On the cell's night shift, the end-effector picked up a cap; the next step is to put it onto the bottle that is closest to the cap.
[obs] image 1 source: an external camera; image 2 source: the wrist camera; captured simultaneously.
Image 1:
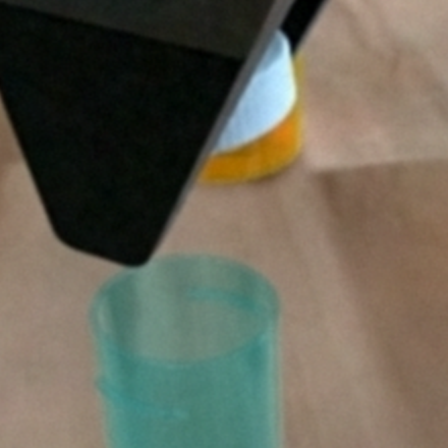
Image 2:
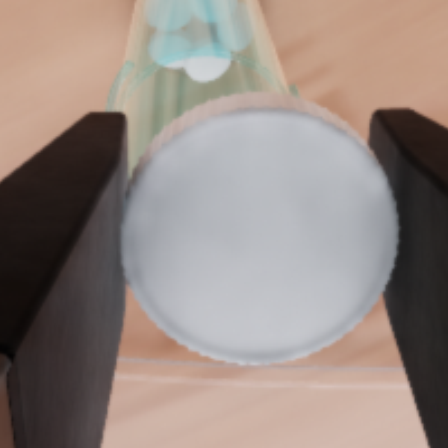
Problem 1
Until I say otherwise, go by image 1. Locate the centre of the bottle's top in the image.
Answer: (183, 306)
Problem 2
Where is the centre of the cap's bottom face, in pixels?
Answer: (180, 110)
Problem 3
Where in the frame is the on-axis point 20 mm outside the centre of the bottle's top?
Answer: (172, 160)
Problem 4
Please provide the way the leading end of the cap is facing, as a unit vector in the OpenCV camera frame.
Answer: [0.20, 0.89, 0.40]
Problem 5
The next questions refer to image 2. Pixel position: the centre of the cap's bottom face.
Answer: (256, 219)
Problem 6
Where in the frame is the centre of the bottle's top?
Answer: (205, 139)
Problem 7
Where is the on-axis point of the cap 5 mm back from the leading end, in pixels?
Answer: (259, 237)
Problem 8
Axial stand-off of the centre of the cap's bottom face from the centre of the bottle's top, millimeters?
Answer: 24.0 mm
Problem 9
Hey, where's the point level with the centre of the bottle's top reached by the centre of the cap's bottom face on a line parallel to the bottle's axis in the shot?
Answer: (242, 134)
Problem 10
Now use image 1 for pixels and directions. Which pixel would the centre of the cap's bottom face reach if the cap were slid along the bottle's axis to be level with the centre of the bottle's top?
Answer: (192, 284)
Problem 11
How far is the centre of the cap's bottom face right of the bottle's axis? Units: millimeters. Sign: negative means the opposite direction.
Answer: 1.2
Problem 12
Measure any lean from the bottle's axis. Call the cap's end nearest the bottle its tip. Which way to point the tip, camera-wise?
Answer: Away from the camera.
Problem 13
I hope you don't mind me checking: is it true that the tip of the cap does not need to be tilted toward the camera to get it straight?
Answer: Yes
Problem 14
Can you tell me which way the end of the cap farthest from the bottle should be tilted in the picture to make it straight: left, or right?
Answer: Right
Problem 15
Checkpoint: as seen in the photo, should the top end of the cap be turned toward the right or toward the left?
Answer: right
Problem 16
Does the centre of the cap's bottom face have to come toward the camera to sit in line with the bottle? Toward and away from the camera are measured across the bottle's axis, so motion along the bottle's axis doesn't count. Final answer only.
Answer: yes
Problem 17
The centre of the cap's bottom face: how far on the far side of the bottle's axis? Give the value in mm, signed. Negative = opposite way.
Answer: 4.4
